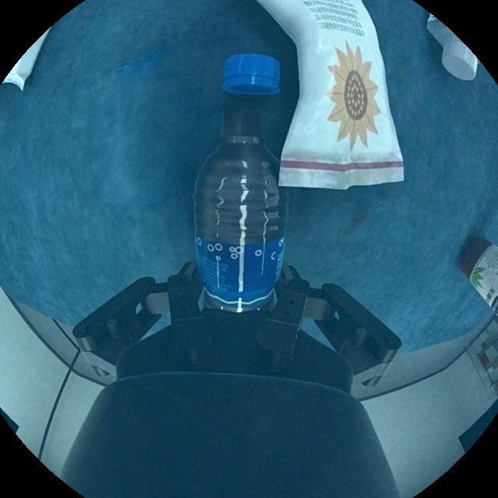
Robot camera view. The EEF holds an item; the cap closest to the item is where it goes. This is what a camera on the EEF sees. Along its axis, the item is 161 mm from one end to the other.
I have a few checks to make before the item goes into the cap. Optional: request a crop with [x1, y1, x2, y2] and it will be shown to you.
[110, 10, 330, 230]
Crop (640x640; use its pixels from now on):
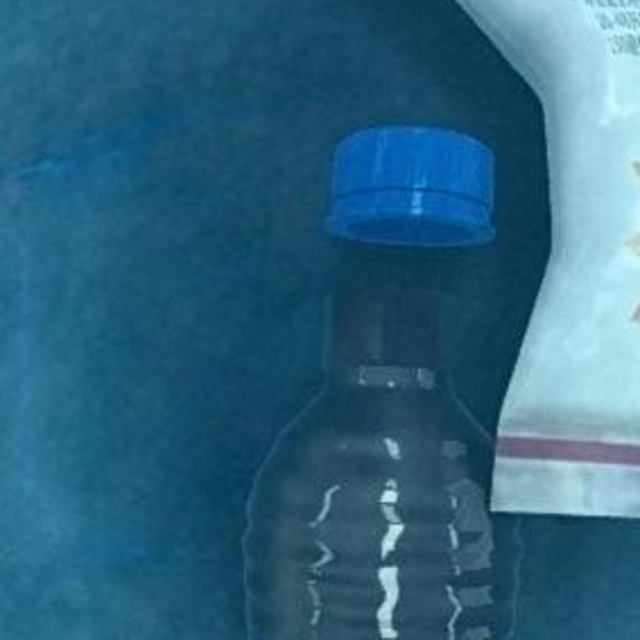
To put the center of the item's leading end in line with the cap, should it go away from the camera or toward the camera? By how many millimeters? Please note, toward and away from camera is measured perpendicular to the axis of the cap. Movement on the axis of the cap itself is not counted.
Unclear from this view: somewhere between 1.0 mm away and 11.0 mm away. A closer look or another angle would help.
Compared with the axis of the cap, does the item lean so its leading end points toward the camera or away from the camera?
away
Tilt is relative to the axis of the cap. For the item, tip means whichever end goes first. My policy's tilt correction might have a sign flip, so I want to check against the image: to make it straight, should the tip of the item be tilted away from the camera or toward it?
The tip should be tilted toward the camera.
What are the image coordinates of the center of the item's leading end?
(391, 299)
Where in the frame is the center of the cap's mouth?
(410, 231)
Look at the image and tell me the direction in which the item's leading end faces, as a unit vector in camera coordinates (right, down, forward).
[0.04, -0.90, -0.44]
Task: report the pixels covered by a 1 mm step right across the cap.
5.2
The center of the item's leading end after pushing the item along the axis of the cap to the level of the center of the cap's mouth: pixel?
(395, 226)
